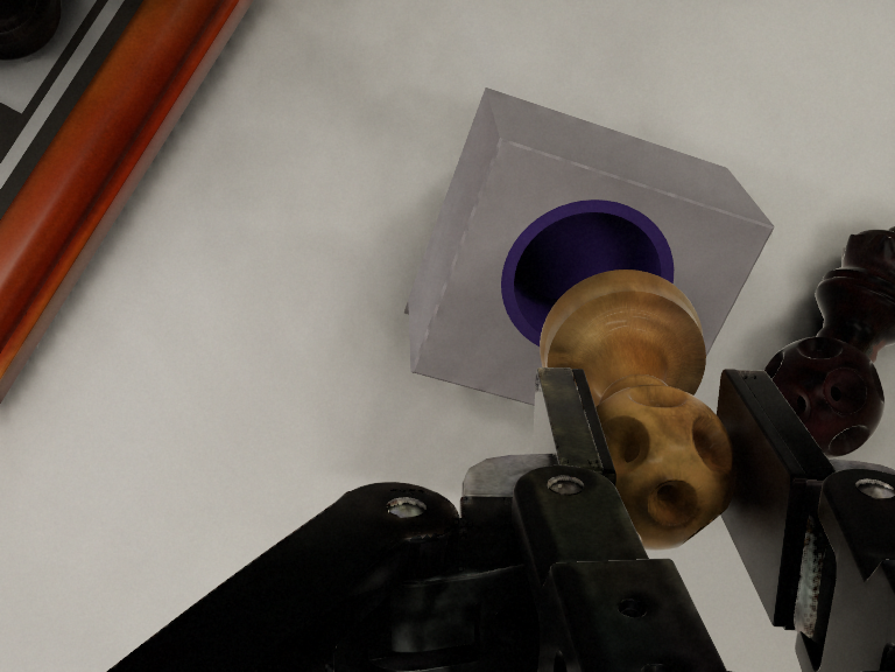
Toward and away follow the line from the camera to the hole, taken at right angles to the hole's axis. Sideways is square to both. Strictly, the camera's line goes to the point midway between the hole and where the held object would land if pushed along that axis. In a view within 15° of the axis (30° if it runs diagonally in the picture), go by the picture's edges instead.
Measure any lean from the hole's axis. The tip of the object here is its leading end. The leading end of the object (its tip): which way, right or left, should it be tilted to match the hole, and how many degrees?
Left, 2°
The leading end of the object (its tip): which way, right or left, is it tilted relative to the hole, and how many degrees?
Right, 2°
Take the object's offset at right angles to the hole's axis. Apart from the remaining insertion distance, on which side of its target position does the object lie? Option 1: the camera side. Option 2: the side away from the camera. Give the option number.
1
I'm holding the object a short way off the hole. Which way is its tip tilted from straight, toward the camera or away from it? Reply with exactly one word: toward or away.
away
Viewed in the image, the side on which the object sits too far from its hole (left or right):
Right
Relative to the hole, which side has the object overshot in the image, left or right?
Right
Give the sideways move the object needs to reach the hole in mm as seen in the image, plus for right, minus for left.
-1.7 mm
